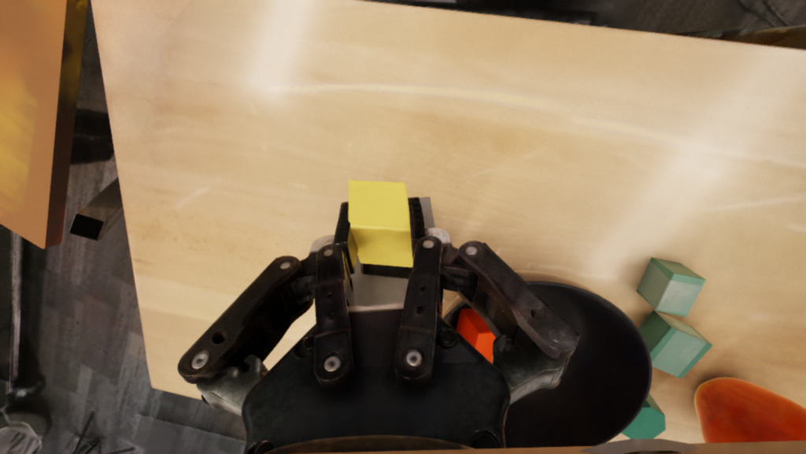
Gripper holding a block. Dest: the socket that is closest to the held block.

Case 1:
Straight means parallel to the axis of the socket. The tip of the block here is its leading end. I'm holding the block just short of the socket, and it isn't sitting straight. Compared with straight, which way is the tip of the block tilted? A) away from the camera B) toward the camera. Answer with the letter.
B
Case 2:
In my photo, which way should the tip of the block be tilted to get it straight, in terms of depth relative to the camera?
Away from the camera
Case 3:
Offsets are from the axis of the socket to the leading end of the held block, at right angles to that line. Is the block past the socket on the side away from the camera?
Yes
